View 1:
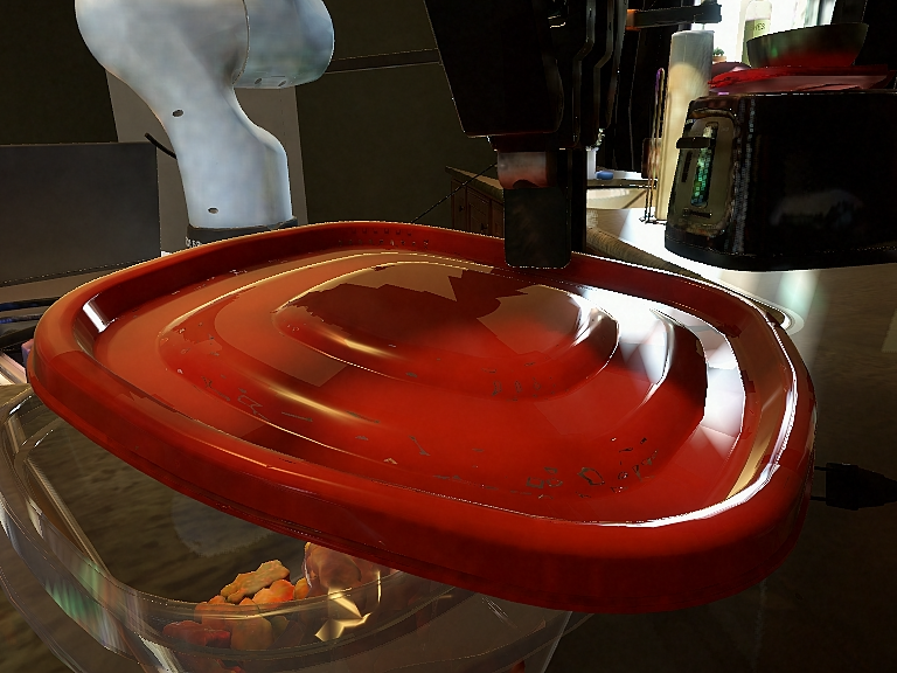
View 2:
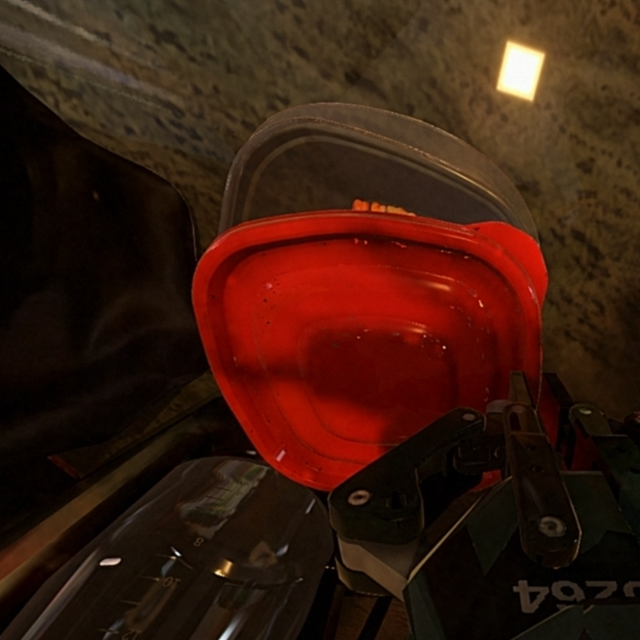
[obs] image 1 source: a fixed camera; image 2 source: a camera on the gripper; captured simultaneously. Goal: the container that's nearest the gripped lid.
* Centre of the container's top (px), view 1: x=336, y=381
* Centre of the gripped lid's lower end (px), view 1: x=449, y=328
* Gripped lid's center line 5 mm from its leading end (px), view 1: x=451, y=310
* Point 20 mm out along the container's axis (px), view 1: x=330, y=310
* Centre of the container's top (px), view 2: x=372, y=312
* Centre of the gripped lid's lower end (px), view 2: x=389, y=378
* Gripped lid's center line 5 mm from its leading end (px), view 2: x=386, y=383
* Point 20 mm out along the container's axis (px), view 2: x=360, y=323
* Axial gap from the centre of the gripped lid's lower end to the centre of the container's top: 15.5 mm
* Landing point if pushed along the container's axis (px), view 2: x=395, y=366
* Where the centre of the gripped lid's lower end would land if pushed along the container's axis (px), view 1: x=451, y=385
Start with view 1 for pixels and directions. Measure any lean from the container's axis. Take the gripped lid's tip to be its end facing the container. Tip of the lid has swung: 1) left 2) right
1
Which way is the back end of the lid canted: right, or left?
It's canted right.
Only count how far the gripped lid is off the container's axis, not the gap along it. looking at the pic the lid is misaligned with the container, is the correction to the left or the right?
to the left
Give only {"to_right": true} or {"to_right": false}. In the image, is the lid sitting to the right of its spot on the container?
{"to_right": true}
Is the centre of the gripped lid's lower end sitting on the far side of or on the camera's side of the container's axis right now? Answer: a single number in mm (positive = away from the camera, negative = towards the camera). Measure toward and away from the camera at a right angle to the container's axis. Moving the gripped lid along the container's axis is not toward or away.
-7.6
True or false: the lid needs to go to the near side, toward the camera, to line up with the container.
False
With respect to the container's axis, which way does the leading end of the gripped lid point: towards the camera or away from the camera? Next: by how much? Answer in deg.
4.8° away
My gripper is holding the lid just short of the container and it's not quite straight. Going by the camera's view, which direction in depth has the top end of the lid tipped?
Toward the camera
